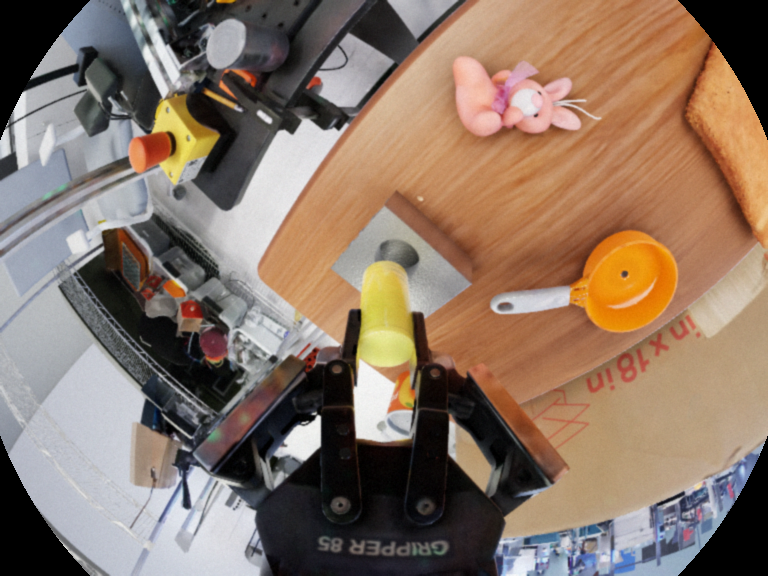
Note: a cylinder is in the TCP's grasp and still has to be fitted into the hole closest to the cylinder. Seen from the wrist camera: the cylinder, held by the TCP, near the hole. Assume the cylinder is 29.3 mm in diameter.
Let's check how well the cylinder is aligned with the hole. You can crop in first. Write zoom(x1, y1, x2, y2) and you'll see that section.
zoom(260, 210, 450, 400)
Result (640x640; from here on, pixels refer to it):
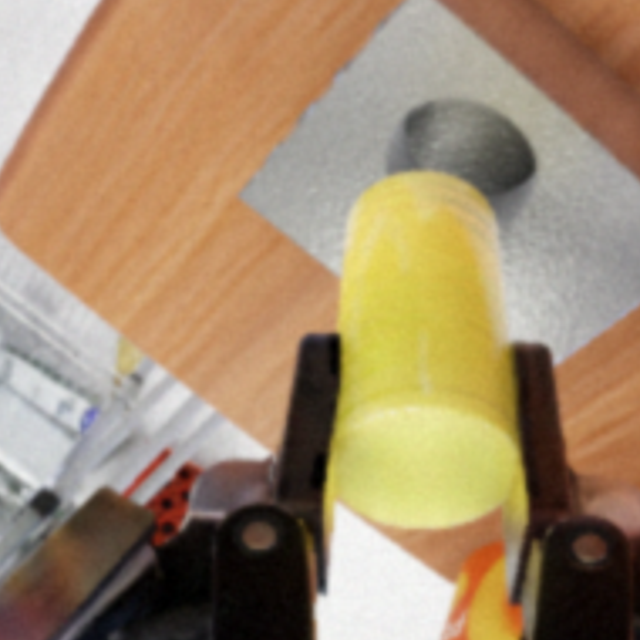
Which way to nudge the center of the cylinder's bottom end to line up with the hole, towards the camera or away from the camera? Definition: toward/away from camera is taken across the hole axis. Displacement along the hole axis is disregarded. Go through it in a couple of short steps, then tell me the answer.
Leading end at (421, 231), hole at (460, 168)
Gap along the axis ≈ 16.8 mm
Pushed straight in, it lands at (441, 188)
Its miss has a component of 26.3 px away from the camera
Scale that way ≈ 4.06 px/mm
Offset = 26.3 / 4.06 = 6.5 mm
Answer: Towards
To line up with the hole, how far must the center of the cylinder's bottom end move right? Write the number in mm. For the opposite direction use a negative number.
1.9
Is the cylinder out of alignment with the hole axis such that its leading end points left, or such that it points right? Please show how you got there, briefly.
Leading end at (421, 231)
50 mm back along its center line: (423, 425)
If it were straight, that would be at (343, 405)
The difference has a component of 81.6 px right
At about 6.44 px/mm, that's 81.6 / 6.44 = 12.7 mm
Its tail end leans asin(12.7 / 50) = 15° that way, so its leading end points left
Answer: Left
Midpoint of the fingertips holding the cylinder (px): (425, 374)
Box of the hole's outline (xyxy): [385, 98, 536, 233]
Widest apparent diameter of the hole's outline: 155 px
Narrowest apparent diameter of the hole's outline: 131 px
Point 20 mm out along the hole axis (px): (437, 219)
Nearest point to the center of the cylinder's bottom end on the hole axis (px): (441, 210)
